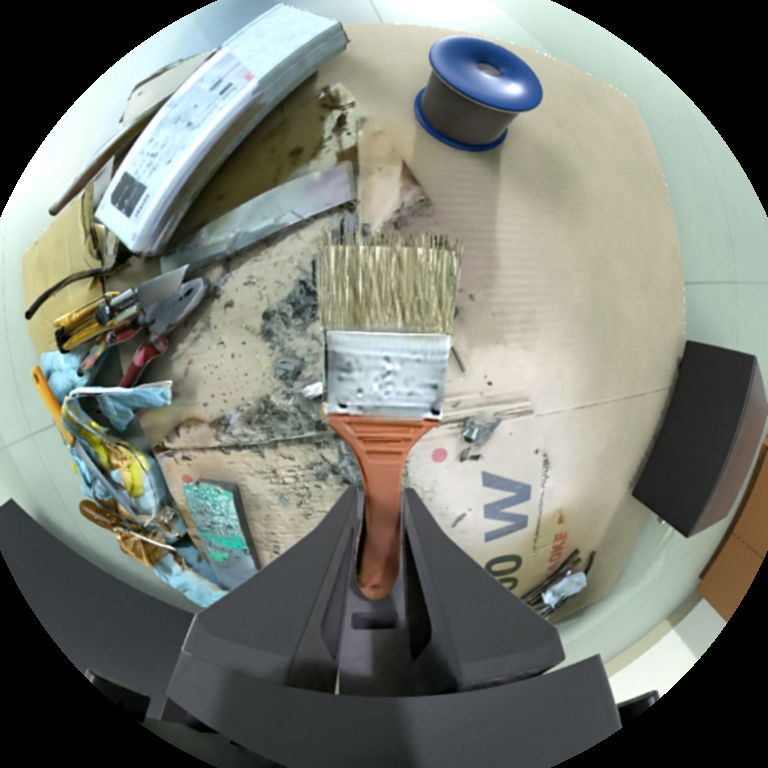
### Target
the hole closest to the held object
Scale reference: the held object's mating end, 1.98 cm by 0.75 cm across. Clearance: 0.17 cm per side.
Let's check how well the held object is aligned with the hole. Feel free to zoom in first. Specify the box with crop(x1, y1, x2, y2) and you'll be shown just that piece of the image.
crop(300, 510, 470, 680)
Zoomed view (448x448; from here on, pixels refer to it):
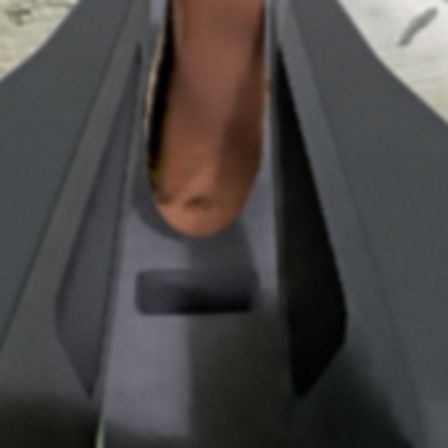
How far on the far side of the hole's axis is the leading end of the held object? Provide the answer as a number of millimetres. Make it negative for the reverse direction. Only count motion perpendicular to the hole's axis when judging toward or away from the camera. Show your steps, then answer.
Leading end at x=199, y=224, hole at x=198, y=291
Gap along the axis ≈ 5.6 mm
Pushed straight in, it lands at x=199, y=239
Its miss has a component of 51.6 px away from the camera
Scale that way ≈ 4.14 px/mm
Offset = 51.6 / 4.14 = 12.5 mm
=> 12.5
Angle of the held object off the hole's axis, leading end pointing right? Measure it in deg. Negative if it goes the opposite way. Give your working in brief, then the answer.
Leading end at x=199, y=224
50 mm back along its center line: x=207, y=42
If it were straight, that would be at x=207, y=44
The difference has a component of 0.1 px left
At about 6.69 px/mm, that's 0.1 / 6.69 = 0.0 mm
Its tail end leans asin(0.0 / 50) = 0° that way
=> 0
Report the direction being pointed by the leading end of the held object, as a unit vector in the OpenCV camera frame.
[-0.04, 0.97, 0.24]
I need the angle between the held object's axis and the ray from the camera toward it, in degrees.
34
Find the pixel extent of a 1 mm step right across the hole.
5.5
